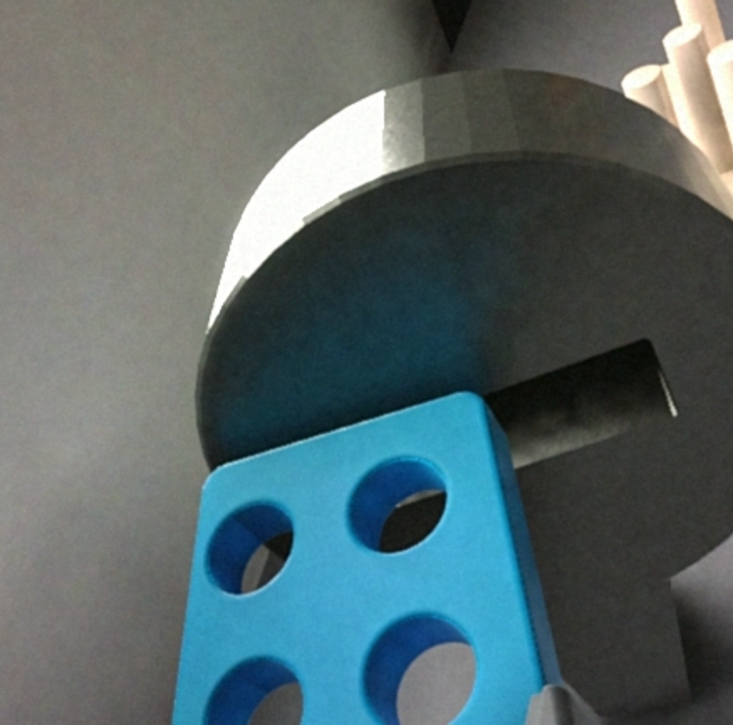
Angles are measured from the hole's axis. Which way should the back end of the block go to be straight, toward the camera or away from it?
Toward the camera, by 14°.
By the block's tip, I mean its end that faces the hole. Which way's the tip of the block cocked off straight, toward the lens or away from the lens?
Toward
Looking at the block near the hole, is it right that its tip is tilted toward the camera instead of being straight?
Yes
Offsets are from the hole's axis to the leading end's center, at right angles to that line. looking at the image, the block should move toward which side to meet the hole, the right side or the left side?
the right side
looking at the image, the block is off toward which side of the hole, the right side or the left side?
the left side
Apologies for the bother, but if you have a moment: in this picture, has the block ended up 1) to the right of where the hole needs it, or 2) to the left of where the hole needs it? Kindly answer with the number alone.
2
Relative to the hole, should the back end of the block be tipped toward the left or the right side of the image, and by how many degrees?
Toward the left side, 5 degrees
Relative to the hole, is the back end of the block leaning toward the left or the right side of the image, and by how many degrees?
Toward the right side, 5 degrees
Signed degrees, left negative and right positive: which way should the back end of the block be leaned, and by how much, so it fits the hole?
-5°
